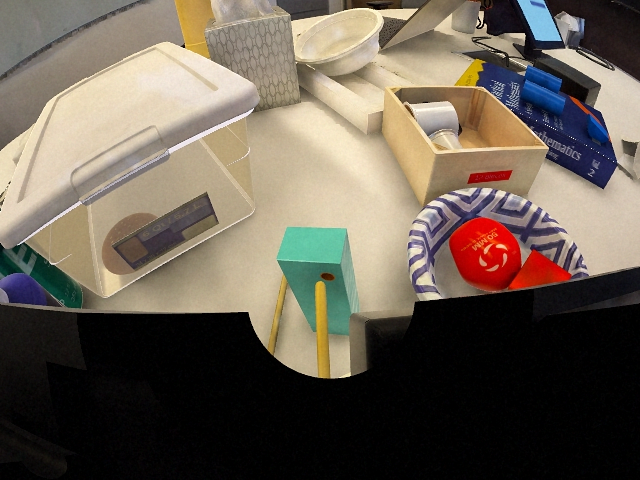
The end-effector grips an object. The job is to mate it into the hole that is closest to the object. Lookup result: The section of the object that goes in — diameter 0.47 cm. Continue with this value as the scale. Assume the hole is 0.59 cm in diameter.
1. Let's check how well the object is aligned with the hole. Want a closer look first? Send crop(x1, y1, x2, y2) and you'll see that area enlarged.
crop(260, 250, 360, 350)
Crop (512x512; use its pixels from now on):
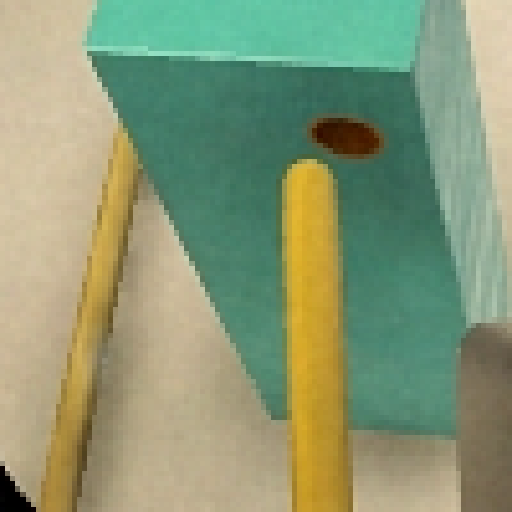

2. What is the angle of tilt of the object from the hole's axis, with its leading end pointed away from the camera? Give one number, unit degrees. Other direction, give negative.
2

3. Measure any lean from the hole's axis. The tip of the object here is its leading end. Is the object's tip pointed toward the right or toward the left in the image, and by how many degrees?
Toward the left, 13°

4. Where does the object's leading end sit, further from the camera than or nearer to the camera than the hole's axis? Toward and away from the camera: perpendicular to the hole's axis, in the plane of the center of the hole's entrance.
Nearer

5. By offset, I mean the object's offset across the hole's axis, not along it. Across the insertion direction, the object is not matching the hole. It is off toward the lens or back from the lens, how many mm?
Toward the lens, 4 mm.
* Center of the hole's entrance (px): (346, 137)
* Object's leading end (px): (308, 169)
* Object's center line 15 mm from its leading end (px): (314, 325)
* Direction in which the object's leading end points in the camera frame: [-0.03, -0.78, 0.62]

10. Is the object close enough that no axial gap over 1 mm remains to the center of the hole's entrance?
No
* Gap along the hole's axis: 7 mm
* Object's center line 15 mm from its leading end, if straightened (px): (274, 322)
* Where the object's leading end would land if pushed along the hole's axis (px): (322, 108)
